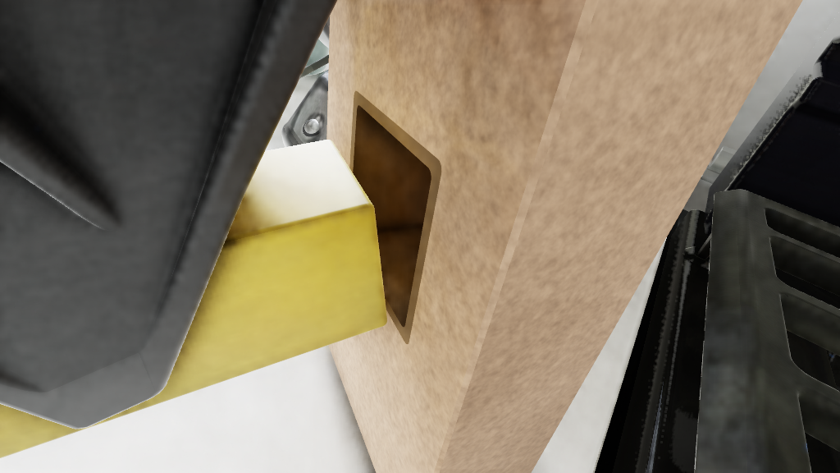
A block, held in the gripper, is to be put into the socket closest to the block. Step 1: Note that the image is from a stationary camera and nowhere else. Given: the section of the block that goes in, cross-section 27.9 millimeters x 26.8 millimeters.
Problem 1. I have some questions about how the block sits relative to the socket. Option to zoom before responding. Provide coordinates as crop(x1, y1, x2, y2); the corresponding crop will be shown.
crop(140, 0, 570, 430)
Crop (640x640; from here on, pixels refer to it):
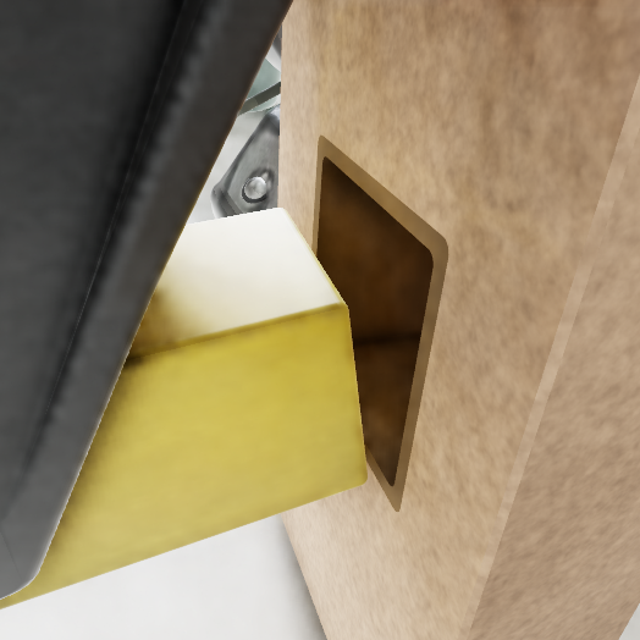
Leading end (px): [327, 340]
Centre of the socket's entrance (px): [356, 315]
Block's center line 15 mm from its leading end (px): [208, 371]
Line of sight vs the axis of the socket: 68.7 degrees
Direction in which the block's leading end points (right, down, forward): [0.92, -0.26, 0.30]
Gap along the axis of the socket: 3 mm
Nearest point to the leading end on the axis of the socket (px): [333, 317]
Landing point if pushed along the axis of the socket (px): [349, 337]
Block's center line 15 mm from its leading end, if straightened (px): [205, 355]
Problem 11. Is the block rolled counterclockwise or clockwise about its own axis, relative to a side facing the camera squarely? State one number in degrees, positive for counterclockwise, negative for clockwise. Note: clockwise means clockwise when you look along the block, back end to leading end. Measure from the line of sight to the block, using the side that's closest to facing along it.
-35.6
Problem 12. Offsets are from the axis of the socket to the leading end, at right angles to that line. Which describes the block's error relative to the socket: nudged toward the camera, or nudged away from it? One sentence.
It's nudged away from the camera.
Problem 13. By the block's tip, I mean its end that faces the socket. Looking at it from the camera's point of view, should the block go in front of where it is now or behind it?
front
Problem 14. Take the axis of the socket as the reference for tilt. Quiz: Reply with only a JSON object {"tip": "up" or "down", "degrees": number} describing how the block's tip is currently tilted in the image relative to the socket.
{"tip": "up", "degrees": 7.6}
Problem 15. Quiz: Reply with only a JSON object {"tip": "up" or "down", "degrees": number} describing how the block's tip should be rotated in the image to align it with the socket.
{"tip": "down", "degrees": 7.6}
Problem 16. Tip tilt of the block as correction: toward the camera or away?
As correction, the tip should be tilted 8.5° away from the camera.
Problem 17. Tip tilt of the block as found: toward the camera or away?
As found, the tip is tilted 8.5° toward the camera.
